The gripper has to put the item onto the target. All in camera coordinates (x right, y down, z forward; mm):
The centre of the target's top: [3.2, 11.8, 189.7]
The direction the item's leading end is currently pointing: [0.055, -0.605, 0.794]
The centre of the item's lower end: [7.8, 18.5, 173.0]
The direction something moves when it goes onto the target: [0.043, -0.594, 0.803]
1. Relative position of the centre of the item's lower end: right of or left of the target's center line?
Right
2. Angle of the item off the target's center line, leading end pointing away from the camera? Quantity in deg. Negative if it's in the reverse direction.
-1
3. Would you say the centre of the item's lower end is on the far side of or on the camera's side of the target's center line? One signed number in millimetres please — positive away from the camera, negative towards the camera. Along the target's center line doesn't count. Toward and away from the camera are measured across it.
-4.5
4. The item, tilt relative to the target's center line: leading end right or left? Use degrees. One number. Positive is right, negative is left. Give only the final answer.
1
